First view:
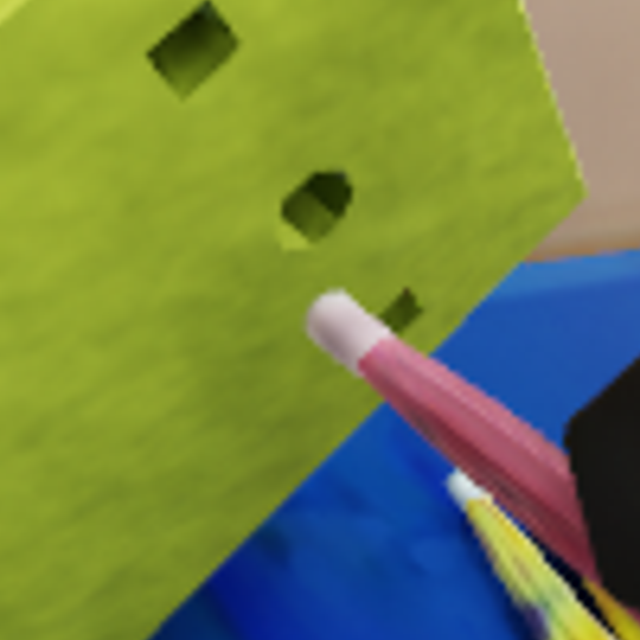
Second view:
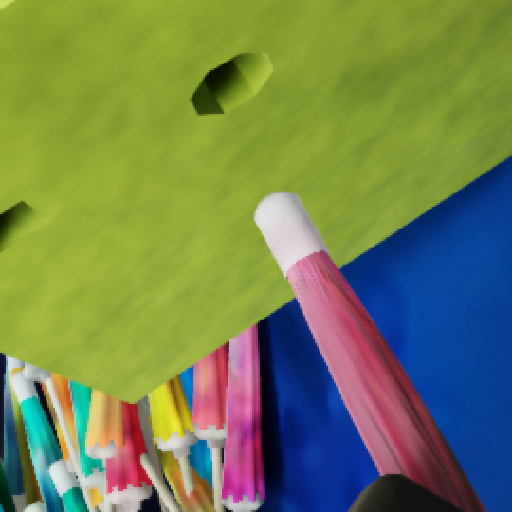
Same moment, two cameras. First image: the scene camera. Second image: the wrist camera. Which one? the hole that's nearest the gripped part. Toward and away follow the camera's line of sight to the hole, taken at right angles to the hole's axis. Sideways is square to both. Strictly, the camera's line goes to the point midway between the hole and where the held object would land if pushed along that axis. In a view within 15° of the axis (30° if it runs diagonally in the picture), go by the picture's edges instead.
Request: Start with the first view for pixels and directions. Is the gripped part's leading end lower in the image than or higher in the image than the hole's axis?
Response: Lower
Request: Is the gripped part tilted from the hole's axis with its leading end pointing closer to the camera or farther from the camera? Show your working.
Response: If it were straight, the gripped part would be seen about 59° from end-on
It's seen about 55° from end-on
Its back end leans 59 - 55 = 4° closer to the camera, so its leading end points farther from the camera
Answer: Farther
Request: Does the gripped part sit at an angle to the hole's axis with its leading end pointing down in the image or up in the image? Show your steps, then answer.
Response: Leading end at (319, 309)
20 mm back along its center line: (471, 431)
If it were straight, that would be at (467, 445)
The difference has a component of 13.0 px up in the image
At about 11.59 px/mm, that's 13.0 / 11.59 = 1.1 mm
Its back end leans asin(1.1 / 20) = 3° that way, so its leading end points down in the image
Answer: Down
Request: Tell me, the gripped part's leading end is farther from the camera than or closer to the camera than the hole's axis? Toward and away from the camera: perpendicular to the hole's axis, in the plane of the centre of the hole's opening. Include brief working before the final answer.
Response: The first view: leading end at (319, 309), hole at (314, 210)
The second view: leading end at (272, 199), hole at (232, 84)
Let g be the gap along the axis, d the offset away from the first view's camera, and s the offset downward in the first view
s ≈ 6.7 mm
In the first view it looks 6.3 mm out along the axis: 0.83 g + 0.56 d - 0.02 s = 6.3
In the second view it looks -3.2 mm across the axis (right is positive): 1.0 d + 0.07 s = -3.2
Solving: g = 10.2 mm, d = -3.7 mm
Answer: Closer
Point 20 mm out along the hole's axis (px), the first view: (453, 332)
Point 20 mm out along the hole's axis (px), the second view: (335, 240)
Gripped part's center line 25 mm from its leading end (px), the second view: (389, 415)
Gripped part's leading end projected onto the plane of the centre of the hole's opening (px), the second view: (225, 126)
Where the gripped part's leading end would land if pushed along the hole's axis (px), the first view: (249, 246)
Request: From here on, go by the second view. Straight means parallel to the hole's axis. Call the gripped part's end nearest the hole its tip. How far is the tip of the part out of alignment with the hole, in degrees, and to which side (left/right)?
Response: 4 degrees, right
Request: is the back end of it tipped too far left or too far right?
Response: left
